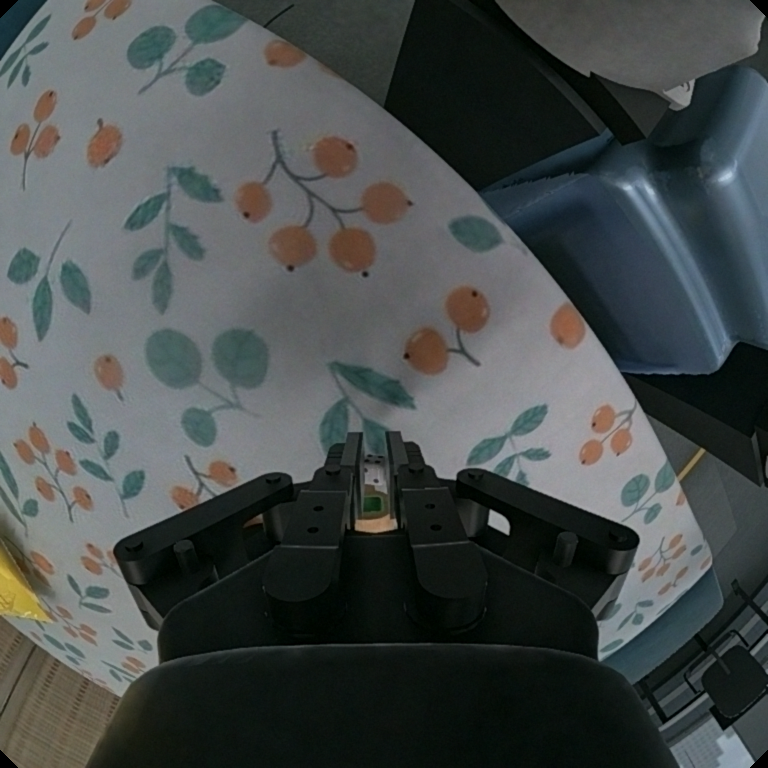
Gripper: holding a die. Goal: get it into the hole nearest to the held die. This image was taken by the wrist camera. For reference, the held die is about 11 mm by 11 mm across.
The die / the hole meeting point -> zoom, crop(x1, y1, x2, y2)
crop(310, 440, 410, 540)
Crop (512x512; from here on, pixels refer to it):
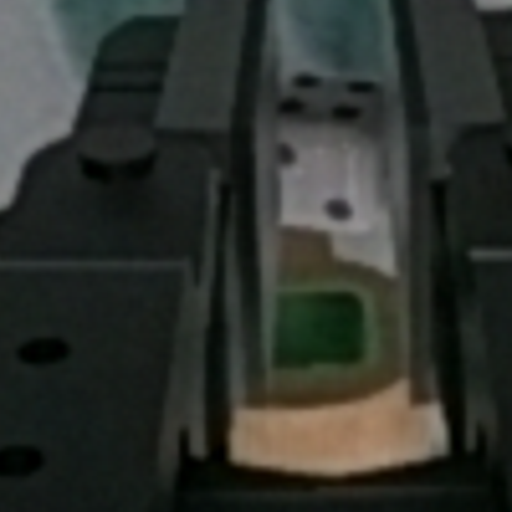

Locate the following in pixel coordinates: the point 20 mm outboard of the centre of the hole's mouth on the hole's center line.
(297, 147)

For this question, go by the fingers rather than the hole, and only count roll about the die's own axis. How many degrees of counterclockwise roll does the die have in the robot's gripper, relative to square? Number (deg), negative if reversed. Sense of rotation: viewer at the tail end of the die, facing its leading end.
-16.0

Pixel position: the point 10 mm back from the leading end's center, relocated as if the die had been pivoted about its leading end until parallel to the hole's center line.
(327, 107)

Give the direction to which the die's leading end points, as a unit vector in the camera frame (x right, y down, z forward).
[0.02, 0.96, 0.29]

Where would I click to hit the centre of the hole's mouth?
(303, 328)

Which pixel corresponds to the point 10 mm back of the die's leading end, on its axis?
(326, 105)

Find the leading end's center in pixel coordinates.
(330, 204)

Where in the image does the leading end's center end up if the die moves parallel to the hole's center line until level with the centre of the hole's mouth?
(333, 341)

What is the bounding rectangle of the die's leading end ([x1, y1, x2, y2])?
[254, 167, 402, 243]

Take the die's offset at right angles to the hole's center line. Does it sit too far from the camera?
No.

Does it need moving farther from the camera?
Yes.

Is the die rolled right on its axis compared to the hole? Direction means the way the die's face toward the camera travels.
No

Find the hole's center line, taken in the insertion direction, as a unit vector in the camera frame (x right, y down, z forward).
[0.01, 0.95, 0.31]

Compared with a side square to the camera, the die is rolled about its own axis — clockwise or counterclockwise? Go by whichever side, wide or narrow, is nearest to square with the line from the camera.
Clockwise

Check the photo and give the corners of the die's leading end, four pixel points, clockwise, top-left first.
(290, 167), (402, 181), (372, 243), (254, 228)

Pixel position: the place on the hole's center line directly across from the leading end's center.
(299, 192)
